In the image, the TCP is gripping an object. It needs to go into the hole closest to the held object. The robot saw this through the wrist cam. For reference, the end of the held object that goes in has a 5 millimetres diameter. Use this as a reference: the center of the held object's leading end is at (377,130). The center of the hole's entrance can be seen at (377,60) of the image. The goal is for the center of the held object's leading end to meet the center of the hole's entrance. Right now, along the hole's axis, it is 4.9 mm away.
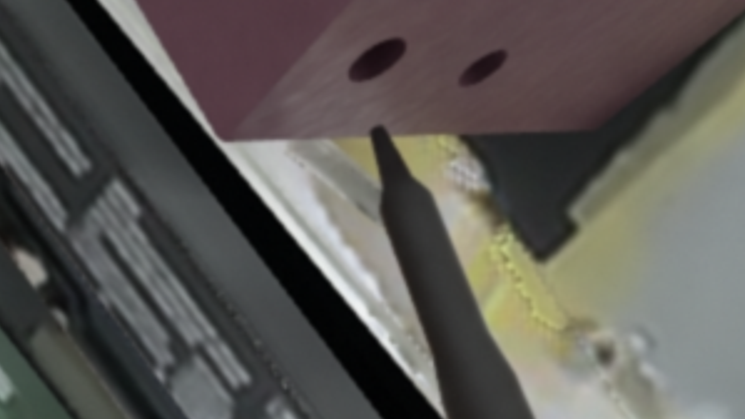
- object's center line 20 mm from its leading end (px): (461,344)
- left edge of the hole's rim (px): (348,78)
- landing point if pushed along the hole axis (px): (347,79)
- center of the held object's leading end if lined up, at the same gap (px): (407,111)
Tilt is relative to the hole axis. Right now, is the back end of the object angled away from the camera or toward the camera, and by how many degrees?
Toward the camera, 9 degrees
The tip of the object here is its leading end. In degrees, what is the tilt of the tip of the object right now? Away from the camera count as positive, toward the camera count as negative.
+9°
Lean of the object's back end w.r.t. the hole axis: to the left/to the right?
left
